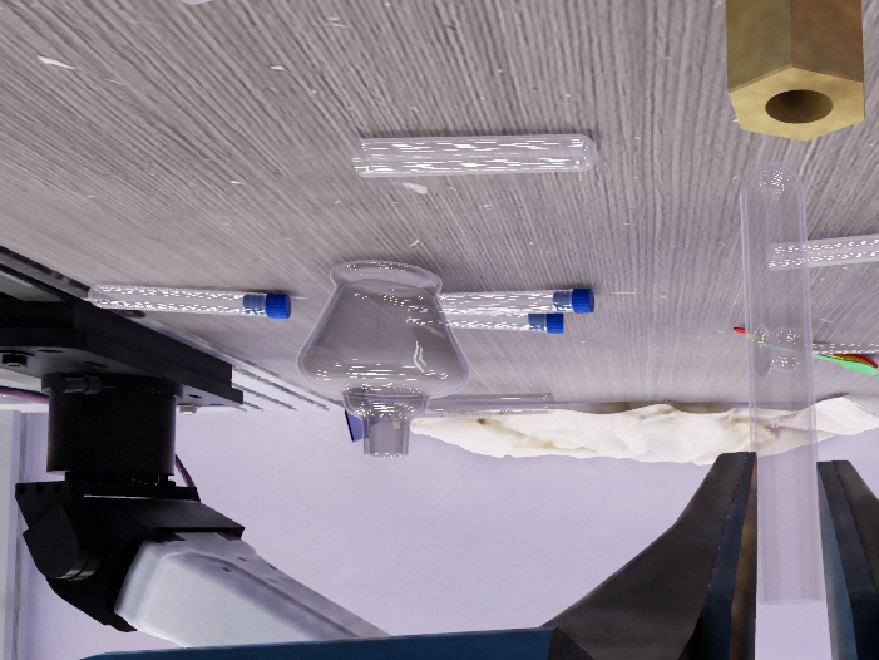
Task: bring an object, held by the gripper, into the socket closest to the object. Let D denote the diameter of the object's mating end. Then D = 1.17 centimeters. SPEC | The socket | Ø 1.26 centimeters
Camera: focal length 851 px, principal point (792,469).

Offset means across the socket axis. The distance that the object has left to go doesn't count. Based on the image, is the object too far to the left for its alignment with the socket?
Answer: Yes
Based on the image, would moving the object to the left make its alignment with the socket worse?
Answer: Yes
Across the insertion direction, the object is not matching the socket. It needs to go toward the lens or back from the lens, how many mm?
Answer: Back from the lens, 3.9 mm.
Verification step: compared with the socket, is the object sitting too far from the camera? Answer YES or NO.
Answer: NO
